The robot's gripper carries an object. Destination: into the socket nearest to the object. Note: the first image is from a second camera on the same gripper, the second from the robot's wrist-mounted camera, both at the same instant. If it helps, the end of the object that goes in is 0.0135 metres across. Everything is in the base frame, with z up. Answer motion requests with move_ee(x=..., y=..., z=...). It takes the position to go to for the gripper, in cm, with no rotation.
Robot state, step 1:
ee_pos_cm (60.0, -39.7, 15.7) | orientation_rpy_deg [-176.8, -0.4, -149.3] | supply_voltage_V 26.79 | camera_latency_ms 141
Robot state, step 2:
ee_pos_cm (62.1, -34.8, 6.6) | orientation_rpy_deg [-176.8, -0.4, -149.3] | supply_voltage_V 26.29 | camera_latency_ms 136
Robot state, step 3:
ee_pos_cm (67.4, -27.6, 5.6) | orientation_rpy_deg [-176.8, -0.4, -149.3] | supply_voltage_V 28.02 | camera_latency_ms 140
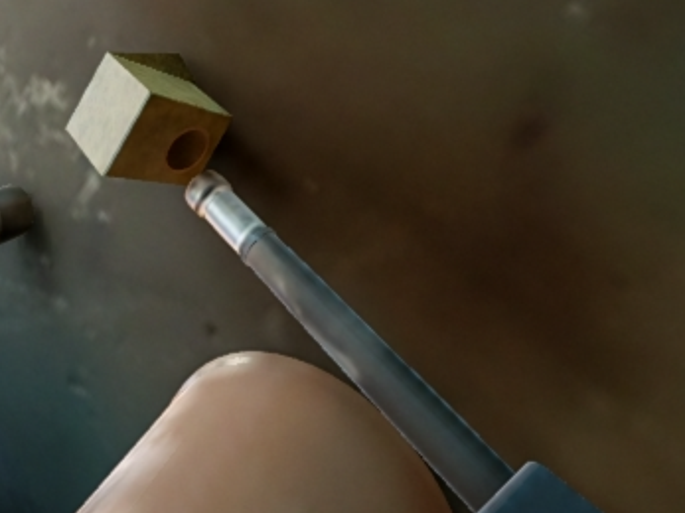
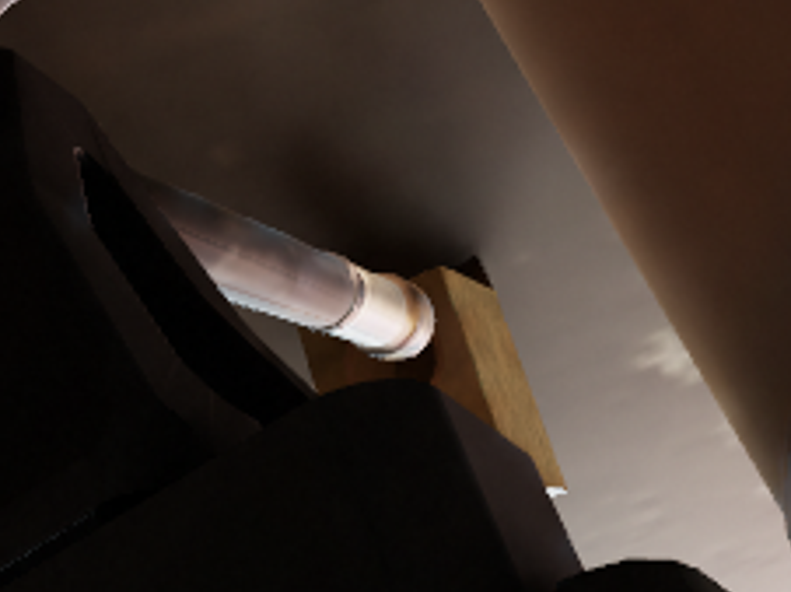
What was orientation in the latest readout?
[-176.8, -0.4, -149.3]

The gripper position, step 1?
(60.0, -39.7, 15.7)
